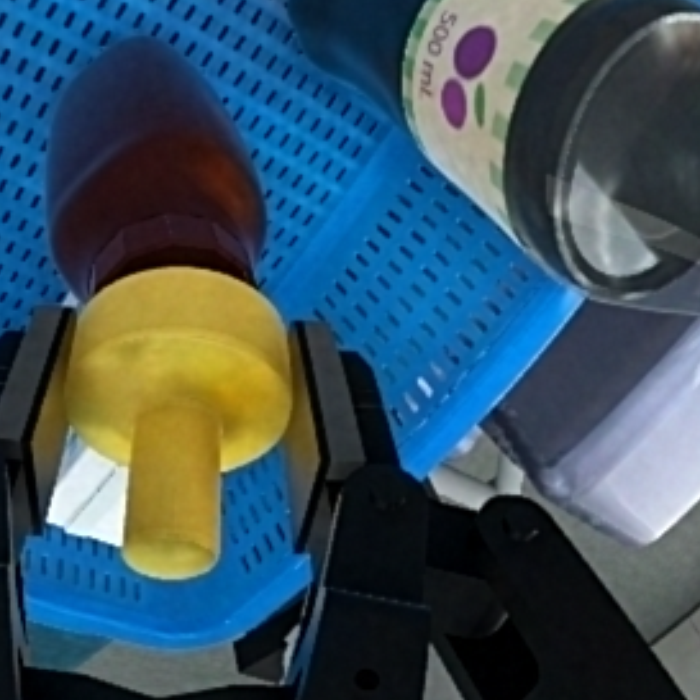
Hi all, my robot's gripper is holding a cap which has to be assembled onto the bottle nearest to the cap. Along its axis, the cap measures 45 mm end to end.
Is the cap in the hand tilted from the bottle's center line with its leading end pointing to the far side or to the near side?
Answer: near side
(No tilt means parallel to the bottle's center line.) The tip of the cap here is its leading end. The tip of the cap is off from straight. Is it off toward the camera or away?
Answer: toward
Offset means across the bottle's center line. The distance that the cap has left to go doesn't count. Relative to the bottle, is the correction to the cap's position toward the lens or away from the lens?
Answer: Toward the lens
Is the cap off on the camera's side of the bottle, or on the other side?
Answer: the other side
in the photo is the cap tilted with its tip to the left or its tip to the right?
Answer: right
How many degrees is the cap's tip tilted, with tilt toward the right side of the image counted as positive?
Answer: 10°
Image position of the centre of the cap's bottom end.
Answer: [180, 348]
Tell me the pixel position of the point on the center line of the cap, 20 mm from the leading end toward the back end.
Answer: [176, 432]
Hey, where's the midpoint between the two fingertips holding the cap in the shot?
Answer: [180, 371]
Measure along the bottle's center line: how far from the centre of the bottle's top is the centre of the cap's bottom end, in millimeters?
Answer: 7.4 mm
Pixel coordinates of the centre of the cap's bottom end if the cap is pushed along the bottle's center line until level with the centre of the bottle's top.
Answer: [176, 326]
